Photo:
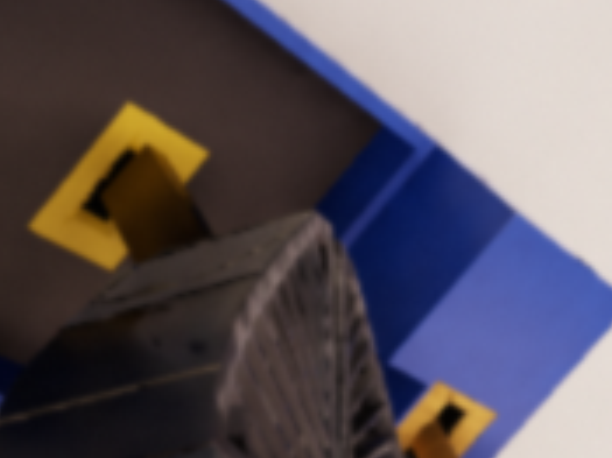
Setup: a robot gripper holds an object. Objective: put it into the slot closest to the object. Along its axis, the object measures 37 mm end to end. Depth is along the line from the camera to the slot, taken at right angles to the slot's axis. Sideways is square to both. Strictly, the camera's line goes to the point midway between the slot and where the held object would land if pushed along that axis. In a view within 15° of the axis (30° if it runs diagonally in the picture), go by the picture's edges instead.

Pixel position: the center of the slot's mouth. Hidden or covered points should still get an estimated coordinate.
(120, 190)
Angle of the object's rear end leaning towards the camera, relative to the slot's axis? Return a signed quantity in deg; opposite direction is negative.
-1
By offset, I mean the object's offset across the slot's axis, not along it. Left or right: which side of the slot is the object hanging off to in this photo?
right
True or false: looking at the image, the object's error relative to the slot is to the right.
True
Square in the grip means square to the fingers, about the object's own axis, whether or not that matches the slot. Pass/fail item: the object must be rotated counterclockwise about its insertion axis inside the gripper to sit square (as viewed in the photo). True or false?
False
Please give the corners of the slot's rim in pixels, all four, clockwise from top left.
(131, 144), (166, 166), (110, 234), (73, 214)
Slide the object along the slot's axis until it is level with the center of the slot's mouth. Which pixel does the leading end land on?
(131, 173)
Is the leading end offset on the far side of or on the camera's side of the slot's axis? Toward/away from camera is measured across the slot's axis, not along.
camera's side
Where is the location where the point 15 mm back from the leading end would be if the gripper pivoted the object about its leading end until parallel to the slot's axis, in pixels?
(161, 226)
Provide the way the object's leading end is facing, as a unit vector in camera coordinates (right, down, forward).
[-0.38, -0.41, 0.83]
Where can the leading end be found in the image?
(133, 175)
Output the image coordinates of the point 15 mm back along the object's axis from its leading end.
(161, 227)
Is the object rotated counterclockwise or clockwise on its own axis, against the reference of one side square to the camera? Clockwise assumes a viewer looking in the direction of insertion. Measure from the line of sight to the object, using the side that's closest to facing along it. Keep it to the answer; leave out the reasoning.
counterclockwise
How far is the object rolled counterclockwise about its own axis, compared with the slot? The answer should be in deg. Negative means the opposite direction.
-2
